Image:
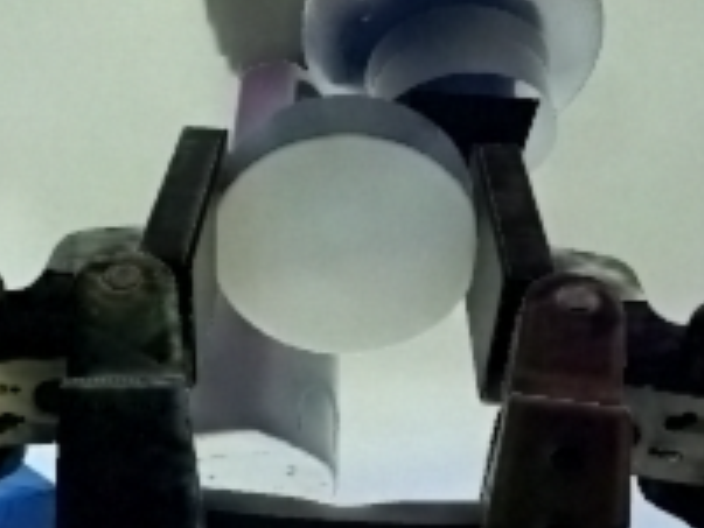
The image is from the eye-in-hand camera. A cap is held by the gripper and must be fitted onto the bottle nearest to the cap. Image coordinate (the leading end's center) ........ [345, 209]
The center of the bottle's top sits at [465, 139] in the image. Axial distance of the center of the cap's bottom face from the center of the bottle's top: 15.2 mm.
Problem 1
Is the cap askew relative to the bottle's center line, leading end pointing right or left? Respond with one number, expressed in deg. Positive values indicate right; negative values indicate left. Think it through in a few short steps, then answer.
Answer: Leading end at [345, 209]
10 mm back along its center line: [345, 244]
If it were straight, that would be at [344, 262]
The difference has a component of 2.1 px right
At about 6.85 px/mm, that's 2.1 / 6.85 = 0.3 mm
Its rear end leans asin(0.3 / 10) = 2° that way, so its leading end points left
Final answer: -2
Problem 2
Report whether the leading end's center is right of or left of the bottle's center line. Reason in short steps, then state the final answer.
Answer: Leading end at [345, 209], bottle at [465, 139]
Gap along the axis ≈ 15.2 mm
Pushed straight on, it lands at [347, 136]
Its miss has a component of 118.0 px left
Scale that way ≈ 6.06 px/mm
Offset = 118.0 / 6.06 = 19.5 mm
Final answer: Left
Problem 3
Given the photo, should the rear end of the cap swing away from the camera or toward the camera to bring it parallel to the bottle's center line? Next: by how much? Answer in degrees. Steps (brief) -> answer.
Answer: If it were straight, the cap would be seen about 52° from end-on
It's seen about 32° from end-on
Its rear end leans 52 - 32 = 20° toward the camera, so its leading end points away from the camera
Final answer: 20° away
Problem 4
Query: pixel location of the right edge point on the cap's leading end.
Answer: [473, 200]
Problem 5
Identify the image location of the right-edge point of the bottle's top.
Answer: [558, 132]
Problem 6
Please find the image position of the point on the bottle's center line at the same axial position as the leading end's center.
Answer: [472, 211]
